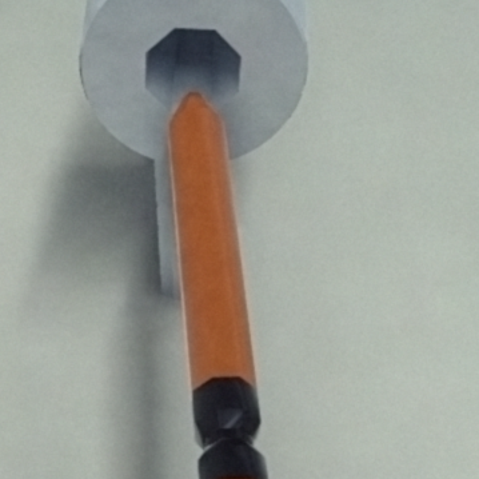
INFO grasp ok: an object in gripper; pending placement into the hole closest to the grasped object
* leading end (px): (193, 100)
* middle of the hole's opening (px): (192, 72)
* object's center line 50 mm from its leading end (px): (225, 410)
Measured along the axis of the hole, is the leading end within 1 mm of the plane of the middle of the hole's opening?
yes
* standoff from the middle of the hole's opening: 0 mm
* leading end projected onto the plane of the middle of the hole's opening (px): (193, 98)
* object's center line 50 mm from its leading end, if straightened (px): (171, 417)
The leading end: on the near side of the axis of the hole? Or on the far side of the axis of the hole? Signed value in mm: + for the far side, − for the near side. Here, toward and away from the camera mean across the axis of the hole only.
4
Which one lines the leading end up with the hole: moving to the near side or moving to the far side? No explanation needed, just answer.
near side
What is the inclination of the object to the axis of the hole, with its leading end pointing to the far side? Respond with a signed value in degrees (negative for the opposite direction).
1.4
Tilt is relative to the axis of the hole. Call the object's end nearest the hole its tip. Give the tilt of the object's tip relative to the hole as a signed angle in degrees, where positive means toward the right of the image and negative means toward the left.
-6.0°
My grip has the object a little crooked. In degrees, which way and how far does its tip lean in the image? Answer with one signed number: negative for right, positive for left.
6.0°
